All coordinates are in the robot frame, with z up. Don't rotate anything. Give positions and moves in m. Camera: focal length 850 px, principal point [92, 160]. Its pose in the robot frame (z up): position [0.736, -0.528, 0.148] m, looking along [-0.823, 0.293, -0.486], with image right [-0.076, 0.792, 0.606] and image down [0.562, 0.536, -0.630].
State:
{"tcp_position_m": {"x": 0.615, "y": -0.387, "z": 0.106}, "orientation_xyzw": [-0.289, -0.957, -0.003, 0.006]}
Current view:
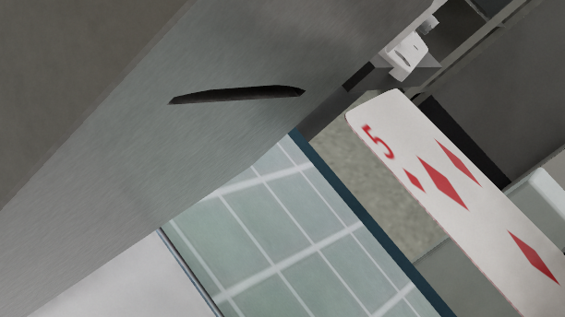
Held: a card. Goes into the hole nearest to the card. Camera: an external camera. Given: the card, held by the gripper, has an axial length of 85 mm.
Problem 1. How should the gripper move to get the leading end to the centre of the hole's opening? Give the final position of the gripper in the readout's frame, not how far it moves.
{"x": 0.628, "y": -0.413, "z": 0.096}

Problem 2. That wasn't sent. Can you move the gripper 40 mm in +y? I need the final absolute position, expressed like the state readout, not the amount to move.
{"x": 0.615, "y": -0.347, "z": 0.106}
